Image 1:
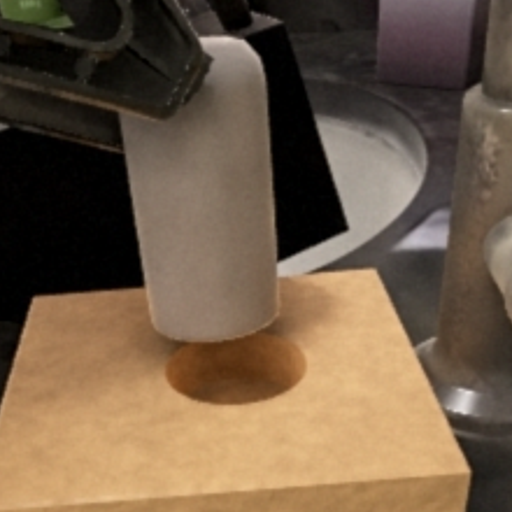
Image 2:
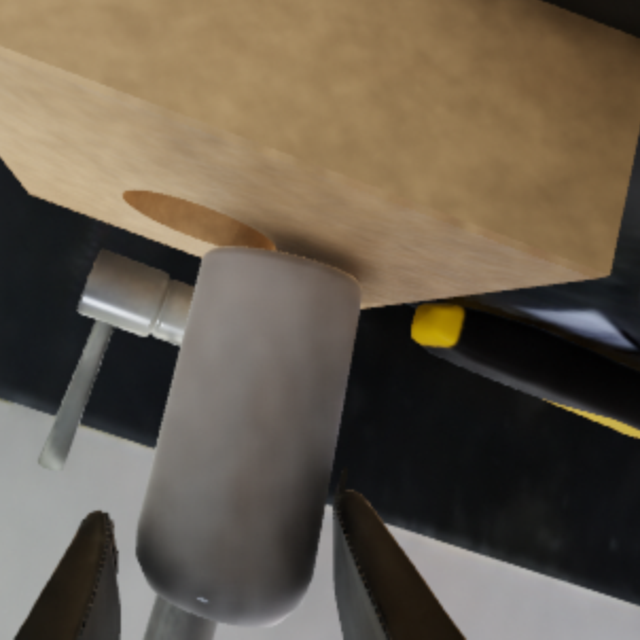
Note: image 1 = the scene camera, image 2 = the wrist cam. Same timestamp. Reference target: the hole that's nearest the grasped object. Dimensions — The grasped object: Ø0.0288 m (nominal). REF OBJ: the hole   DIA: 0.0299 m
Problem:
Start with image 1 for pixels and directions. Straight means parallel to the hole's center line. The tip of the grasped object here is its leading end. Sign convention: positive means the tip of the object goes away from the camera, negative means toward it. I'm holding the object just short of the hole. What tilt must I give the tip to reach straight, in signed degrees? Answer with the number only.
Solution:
6
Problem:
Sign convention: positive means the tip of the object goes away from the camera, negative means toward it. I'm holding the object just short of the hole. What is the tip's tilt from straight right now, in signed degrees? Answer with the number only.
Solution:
-6
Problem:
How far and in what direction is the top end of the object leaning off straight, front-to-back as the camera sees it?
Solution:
6° away from the camera
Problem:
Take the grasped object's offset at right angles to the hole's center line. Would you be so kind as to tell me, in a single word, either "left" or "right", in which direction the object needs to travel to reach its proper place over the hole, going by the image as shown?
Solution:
right
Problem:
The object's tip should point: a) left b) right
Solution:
a
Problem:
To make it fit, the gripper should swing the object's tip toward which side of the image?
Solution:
Left
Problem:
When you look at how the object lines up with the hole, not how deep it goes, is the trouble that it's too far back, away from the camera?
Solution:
Yes
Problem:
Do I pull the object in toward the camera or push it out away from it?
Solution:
Pull it in toward the camera, 17 mm.
